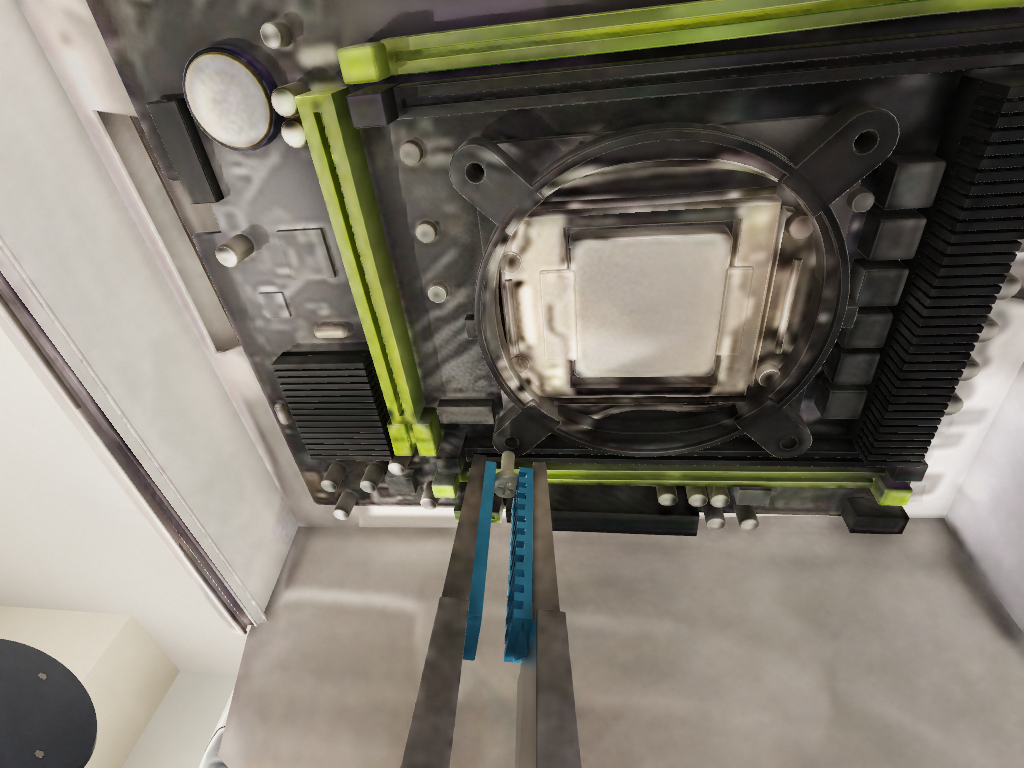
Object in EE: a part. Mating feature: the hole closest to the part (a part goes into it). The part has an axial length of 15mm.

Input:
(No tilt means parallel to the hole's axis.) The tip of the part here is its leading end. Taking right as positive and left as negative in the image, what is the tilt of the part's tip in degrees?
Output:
-4°
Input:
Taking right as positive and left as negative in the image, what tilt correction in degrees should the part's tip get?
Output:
4°
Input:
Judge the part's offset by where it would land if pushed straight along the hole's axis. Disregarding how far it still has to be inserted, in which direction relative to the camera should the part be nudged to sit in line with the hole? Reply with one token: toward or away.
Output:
toward
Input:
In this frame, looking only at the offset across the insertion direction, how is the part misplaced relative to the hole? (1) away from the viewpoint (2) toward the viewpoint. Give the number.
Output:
1
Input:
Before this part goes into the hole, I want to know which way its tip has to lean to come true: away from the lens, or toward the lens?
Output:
Toward the lens
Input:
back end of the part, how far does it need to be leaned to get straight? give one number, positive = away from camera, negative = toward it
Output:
+6°
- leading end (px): (508, 455)
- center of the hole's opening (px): (511, 443)
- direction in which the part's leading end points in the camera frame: [0.04, -0.51, 0.86]
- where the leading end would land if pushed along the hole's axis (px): (509, 450)
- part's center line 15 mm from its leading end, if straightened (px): (501, 491)
